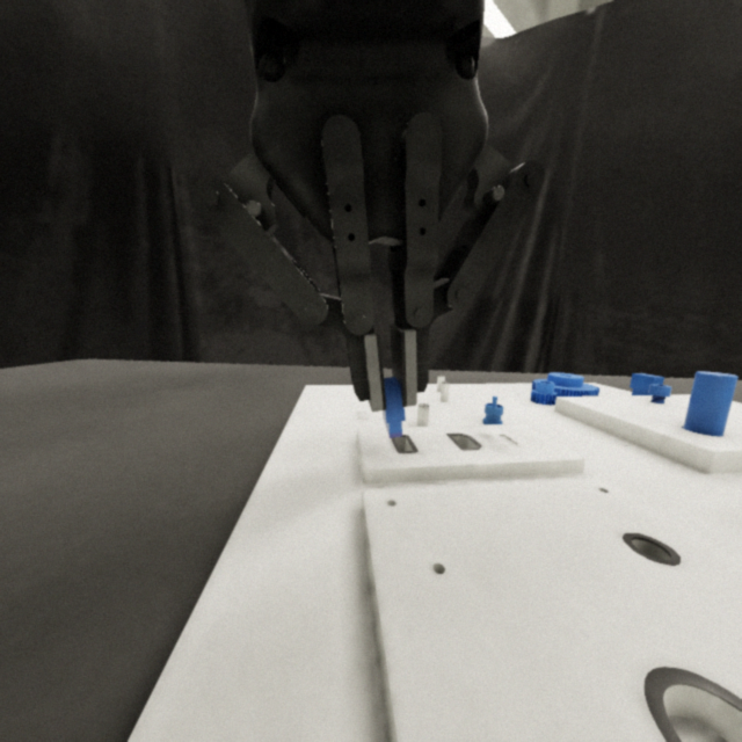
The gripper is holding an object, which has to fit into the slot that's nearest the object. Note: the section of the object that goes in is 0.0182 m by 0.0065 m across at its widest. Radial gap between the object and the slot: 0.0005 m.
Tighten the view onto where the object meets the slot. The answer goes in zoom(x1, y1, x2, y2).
zoom(290, 330, 460, 500)
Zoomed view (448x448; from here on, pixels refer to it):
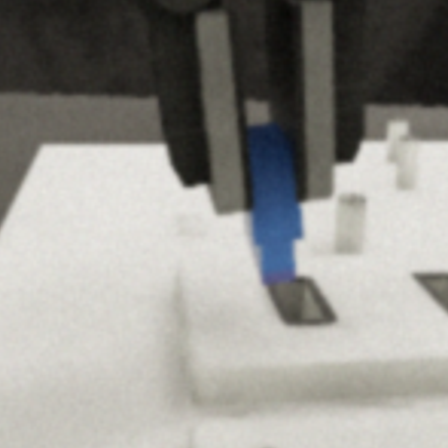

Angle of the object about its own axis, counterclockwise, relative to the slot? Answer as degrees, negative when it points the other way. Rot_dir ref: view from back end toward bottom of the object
1

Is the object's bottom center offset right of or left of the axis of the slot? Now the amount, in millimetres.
Left, 7 mm

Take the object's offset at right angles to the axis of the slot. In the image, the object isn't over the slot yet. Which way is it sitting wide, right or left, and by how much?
Left, 7 mm

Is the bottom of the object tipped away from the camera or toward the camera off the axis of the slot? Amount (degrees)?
Away, 15 degrees

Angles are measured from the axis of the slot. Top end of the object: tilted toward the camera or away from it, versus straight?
Toward

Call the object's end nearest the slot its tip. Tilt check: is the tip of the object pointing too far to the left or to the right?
right

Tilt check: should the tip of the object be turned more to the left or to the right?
left

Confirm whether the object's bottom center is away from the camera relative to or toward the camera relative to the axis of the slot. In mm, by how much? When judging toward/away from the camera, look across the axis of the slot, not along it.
Toward, 10 mm

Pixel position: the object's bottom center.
(268, 254)

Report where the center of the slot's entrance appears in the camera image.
(298, 298)

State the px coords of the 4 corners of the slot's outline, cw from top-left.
(272, 281), (304, 280), (327, 319), (291, 320)

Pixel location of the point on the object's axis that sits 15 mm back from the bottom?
(265, 190)

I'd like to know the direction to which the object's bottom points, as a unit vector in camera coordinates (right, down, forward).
[0.08, 0.91, 0.41]

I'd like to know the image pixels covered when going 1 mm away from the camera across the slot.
2.0

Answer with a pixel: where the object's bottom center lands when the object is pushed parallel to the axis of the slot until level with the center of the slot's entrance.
(266, 319)
